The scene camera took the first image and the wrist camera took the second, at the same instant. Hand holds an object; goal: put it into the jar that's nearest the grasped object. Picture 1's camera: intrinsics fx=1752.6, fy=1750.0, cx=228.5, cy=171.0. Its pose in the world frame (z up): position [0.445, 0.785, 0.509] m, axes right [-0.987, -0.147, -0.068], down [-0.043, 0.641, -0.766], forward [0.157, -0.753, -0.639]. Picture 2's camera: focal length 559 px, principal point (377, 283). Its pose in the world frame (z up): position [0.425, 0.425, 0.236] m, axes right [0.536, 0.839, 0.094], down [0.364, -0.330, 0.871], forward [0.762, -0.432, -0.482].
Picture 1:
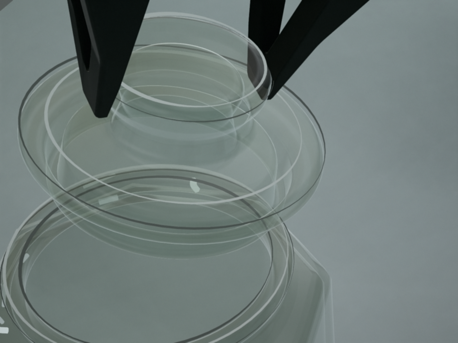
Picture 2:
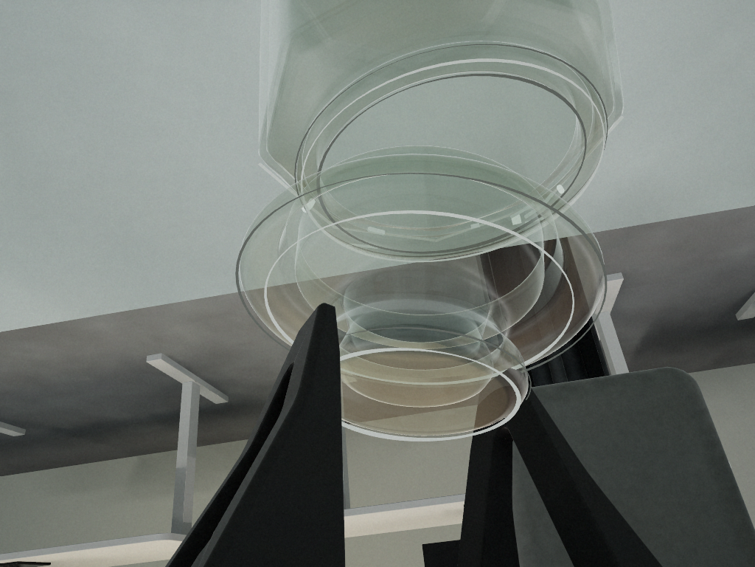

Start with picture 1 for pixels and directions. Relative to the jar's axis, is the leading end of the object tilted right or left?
Left
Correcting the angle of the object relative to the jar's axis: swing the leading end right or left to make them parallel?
Right
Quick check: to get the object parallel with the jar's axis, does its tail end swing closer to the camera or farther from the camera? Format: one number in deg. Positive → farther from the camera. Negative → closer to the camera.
-1.8
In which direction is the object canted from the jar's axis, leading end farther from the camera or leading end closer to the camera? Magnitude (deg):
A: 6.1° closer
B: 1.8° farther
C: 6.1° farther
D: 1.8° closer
D
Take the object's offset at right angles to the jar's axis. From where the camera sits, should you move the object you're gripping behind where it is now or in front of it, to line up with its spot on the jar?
In front
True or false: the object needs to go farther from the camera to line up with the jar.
False
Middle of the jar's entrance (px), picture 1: (147, 257)
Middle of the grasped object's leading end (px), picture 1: (165, 184)
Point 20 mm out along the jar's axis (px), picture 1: (141, 211)
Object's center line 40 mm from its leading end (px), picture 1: (180, 81)
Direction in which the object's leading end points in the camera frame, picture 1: [-0.13, 0.79, 0.59]
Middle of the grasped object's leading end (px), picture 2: (418, 246)
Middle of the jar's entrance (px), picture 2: (449, 181)
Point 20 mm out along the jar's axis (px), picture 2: (460, 234)
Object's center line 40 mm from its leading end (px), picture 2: (413, 369)
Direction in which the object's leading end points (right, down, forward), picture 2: [0.08, -0.81, 0.58]
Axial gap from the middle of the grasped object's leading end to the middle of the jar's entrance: 22.3 mm
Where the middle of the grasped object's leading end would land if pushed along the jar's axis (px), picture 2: (409, 185)
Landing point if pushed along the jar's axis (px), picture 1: (172, 235)
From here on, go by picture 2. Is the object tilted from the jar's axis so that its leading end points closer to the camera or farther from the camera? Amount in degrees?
Farther, 8.5°
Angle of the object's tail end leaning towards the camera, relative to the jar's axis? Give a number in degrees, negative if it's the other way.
8.5
